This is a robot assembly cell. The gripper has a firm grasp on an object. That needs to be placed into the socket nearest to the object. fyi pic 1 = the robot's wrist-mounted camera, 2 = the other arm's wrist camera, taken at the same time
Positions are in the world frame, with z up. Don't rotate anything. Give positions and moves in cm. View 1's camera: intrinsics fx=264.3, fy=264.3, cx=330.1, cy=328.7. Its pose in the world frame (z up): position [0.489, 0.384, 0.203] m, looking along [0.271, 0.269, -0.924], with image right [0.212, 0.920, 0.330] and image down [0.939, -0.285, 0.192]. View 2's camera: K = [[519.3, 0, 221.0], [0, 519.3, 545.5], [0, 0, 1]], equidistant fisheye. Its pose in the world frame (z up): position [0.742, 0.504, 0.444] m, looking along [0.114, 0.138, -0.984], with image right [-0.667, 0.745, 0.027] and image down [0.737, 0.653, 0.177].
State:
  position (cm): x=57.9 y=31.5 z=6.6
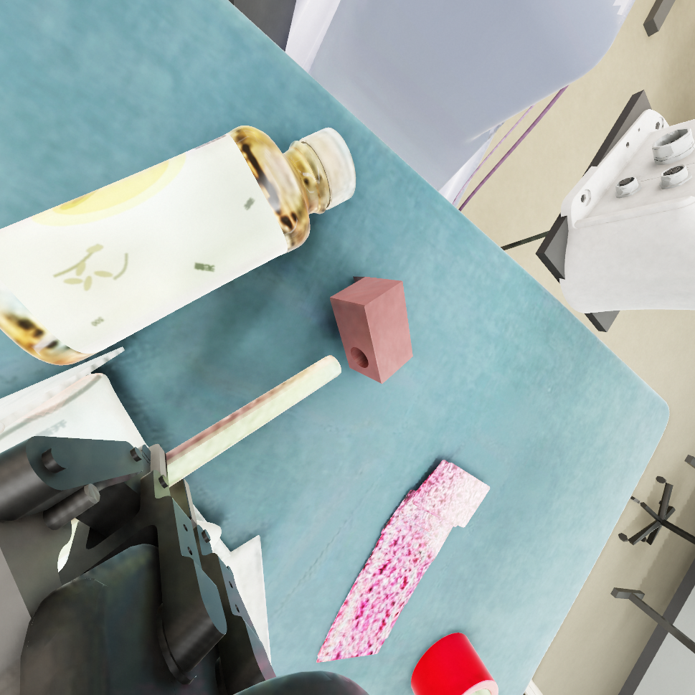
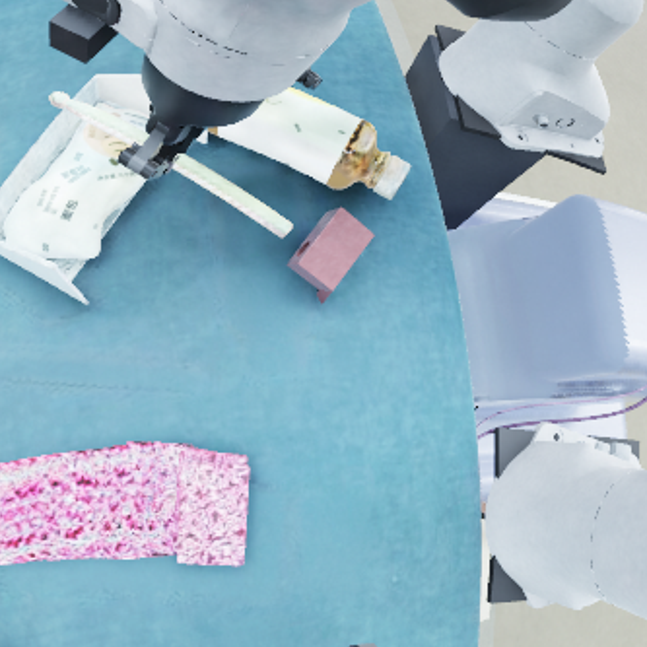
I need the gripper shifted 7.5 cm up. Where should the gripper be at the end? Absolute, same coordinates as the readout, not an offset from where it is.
x=57.9 y=31.5 z=14.1
